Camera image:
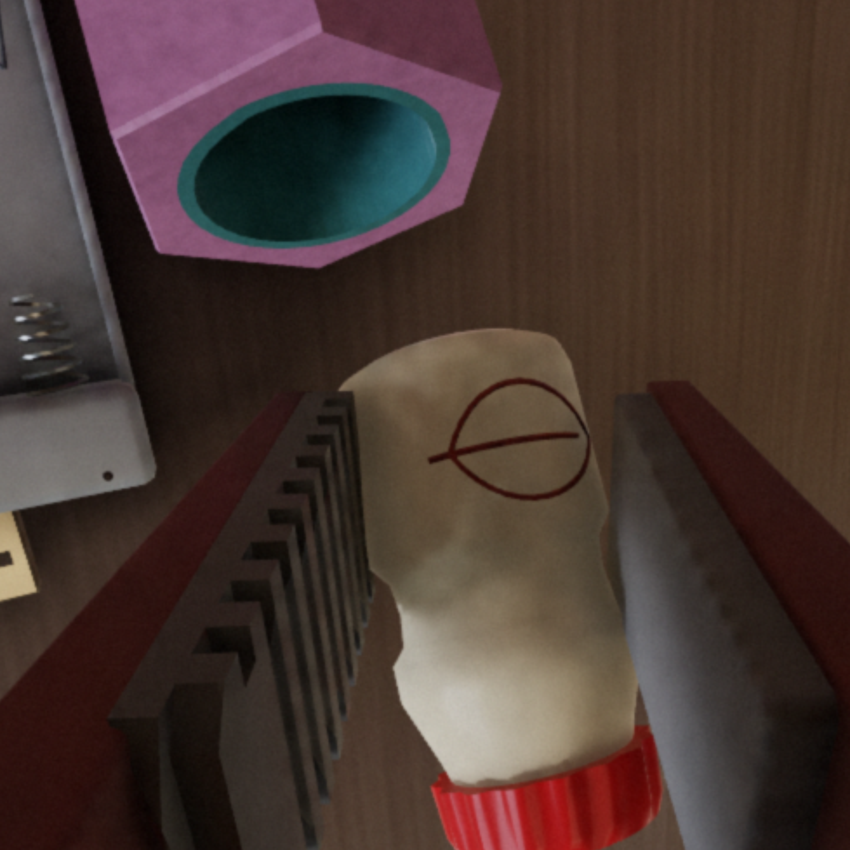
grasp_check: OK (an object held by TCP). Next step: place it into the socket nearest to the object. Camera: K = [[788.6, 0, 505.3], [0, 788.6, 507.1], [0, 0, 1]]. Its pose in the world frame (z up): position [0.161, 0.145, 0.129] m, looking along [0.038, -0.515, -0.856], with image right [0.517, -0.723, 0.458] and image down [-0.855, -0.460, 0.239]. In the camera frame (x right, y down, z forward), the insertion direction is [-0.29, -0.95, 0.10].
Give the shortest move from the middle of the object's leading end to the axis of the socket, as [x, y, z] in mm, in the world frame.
[-5.0, 3.6, -2.7]
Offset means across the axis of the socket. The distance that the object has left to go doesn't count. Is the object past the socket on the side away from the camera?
No
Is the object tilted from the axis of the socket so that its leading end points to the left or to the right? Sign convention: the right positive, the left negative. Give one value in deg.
3
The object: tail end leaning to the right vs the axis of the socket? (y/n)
No
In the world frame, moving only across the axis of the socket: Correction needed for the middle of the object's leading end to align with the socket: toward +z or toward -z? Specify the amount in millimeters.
-z, 2.7 mm
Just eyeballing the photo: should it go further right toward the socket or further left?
It should go further left.
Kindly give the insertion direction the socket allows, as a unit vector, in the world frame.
[0.67, 0.60, -0.44]
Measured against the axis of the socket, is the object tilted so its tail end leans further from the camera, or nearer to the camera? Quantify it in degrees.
0°
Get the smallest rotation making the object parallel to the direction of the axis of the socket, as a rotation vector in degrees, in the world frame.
[0, 2, 3]
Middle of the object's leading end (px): (448, 366)
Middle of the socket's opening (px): (320, 178)
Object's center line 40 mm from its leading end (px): (547, 778)
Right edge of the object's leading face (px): (559, 341)
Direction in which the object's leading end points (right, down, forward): [-0.24, -0.97, 0.11]
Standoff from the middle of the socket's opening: 22.5 mm
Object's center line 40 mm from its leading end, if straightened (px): (571, 771)
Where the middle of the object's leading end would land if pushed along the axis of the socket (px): (384, 157)
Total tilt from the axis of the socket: 3°
